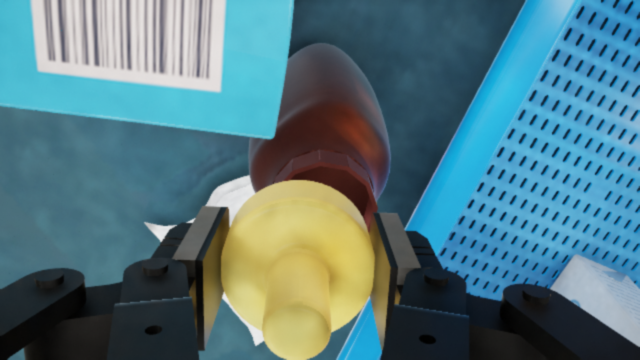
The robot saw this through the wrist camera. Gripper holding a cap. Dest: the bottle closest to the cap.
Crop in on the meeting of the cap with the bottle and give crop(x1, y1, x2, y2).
crop(140, 60, 440, 360)
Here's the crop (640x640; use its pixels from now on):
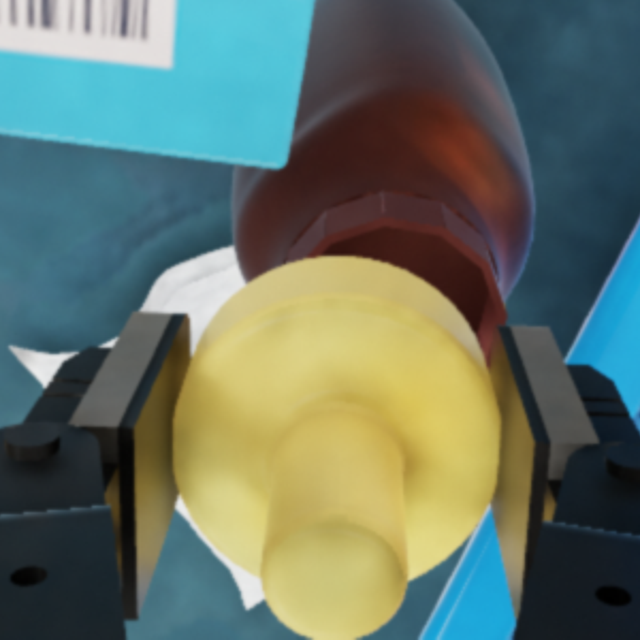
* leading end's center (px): [338, 399]
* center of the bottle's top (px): [392, 324]
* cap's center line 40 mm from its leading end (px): [335, 559]
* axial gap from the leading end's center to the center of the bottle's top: 21.8 mm
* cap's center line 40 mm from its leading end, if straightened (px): [338, 598]
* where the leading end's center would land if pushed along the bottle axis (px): [338, 324]

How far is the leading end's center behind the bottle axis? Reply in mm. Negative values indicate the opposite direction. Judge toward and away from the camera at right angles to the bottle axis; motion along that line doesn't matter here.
-0.3

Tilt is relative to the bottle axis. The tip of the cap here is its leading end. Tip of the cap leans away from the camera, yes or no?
Yes

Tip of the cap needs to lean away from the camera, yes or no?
No

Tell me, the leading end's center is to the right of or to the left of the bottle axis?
left
